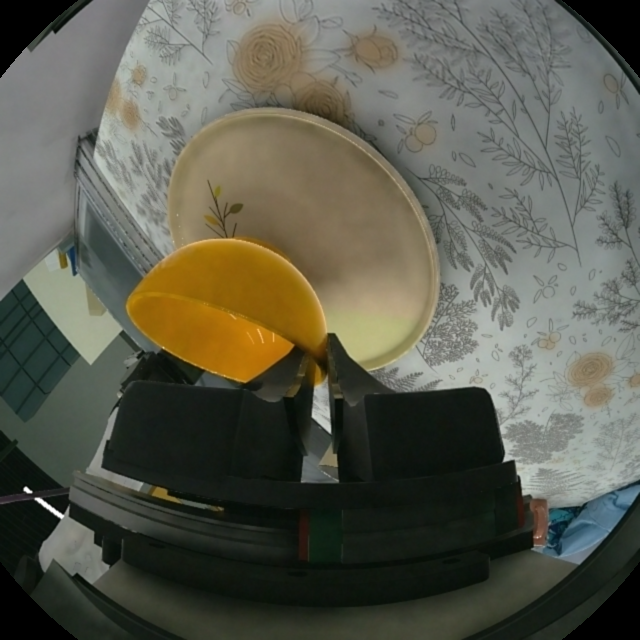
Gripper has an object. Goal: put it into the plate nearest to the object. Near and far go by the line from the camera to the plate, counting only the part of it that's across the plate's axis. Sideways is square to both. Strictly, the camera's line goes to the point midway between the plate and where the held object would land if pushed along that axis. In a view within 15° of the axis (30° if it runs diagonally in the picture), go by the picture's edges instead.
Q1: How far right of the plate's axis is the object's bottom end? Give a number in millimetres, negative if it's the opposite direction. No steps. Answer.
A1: -11.7

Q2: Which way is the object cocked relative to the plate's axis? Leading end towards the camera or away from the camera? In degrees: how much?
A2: towards, 2°

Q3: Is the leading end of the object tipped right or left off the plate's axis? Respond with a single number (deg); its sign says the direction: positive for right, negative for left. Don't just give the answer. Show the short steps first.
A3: Leading end at [254, 267]
50 mm back along its center line: [226, 340]
If it were straight, that would be at [202, 322]
The difference has a component of 30.0 px right
At about 1.88 px/mm, that's 30.0 / 1.88 = 16.0 mm
Its tail end leans asin(16.0 / 50) = 19° that way, so its leading end points left
Answer: -19

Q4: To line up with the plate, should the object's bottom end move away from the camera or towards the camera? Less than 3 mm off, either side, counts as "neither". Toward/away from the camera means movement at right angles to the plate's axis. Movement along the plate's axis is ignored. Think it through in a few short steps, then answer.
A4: Leading end at [254, 267], plate at [274, 273]
Gap along the axis ≈ 13.2 mm
Pushed straight in, it lands at [266, 256]
Its miss has a component of 6.6 px towards the camera
Scale that way ≈ 0.99 px/mm
Offset = 6.6 / 0.99 = 6.7 mm
Answer: away
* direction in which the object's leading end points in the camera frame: [0.19, -0.86, 0.47]
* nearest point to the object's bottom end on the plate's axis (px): [263, 285]
